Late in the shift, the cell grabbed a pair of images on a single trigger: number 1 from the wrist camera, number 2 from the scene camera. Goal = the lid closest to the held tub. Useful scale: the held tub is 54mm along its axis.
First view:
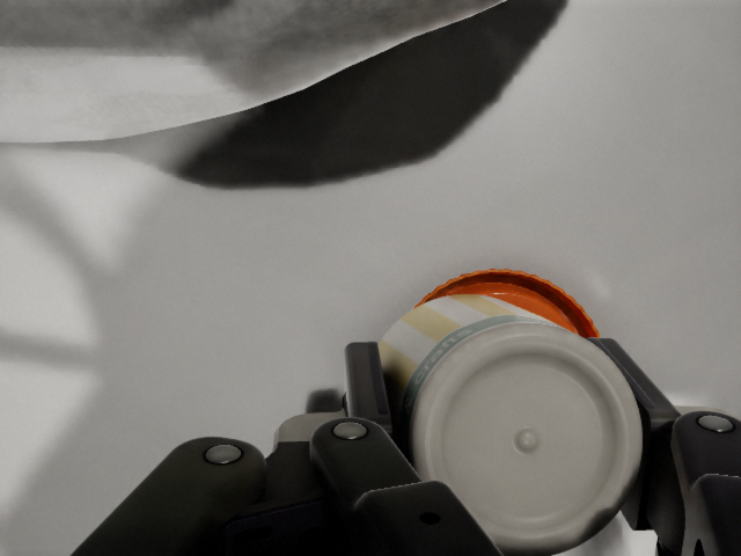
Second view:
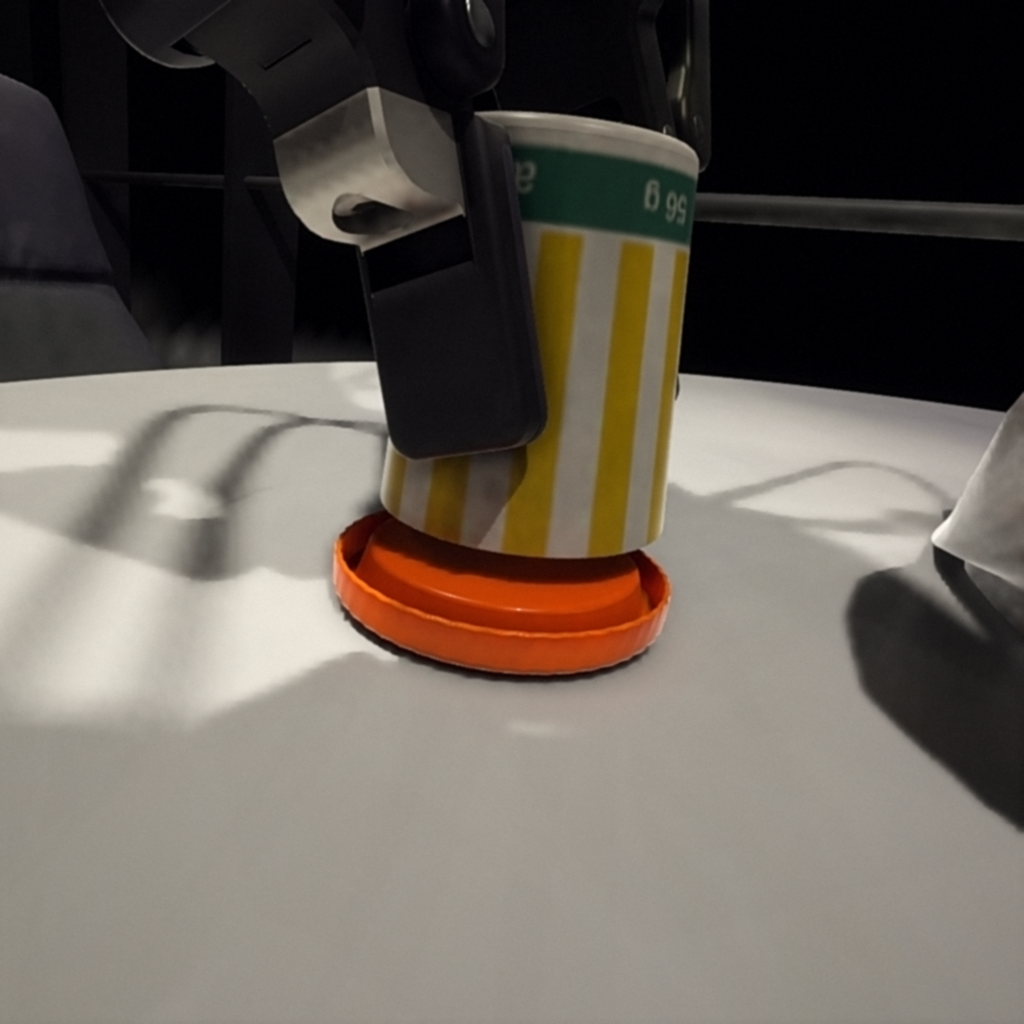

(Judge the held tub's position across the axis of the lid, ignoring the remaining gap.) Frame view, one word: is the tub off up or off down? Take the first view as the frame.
down
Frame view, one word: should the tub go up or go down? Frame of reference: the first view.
up
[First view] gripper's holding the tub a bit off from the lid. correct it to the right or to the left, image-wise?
to the right
